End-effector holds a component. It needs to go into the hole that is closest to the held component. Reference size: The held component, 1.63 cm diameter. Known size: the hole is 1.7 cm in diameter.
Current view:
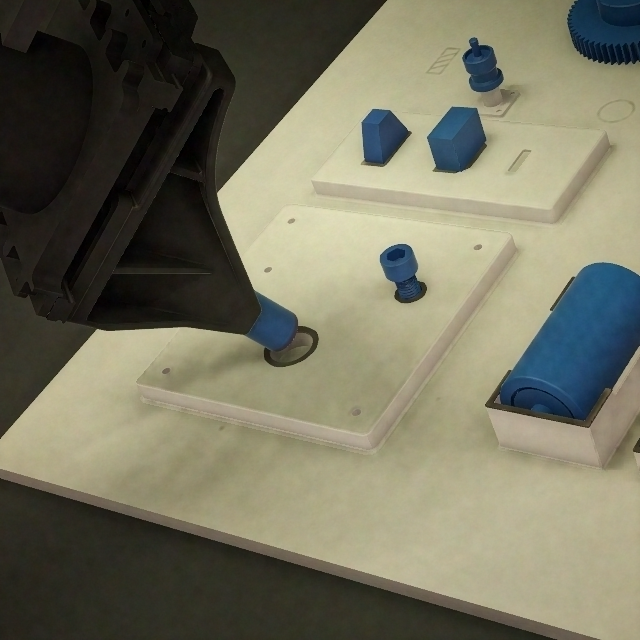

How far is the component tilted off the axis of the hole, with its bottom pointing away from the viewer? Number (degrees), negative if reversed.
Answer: 7
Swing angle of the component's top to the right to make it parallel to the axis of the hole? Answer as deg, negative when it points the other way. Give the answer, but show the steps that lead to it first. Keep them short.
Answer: Bottom at (283, 332)
10 mm back along its center line: (264, 321)
If it were straight, that would be at (274, 312)
The difference has a component of 12.5 px to the left
At about 2.72 px/mm, that's 12.5 / 2.72 = 4.6 mm
Its top leans asin(4.6 / 10) = 27° that way, so its bottom points to the right
Answer: 27
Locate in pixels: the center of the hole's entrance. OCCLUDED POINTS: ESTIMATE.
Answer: (291, 346)
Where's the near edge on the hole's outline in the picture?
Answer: (297, 359)
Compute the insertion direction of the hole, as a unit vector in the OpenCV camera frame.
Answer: [0.32, 0.73, 0.60]
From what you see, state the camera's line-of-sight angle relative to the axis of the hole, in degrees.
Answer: 53
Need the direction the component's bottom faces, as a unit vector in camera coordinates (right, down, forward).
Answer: [0.67, 0.39, 0.63]
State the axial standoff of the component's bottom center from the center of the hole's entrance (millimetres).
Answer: 7.6
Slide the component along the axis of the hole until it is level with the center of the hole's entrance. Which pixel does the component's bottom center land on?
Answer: (289, 346)
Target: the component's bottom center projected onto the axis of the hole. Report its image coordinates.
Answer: (284, 331)
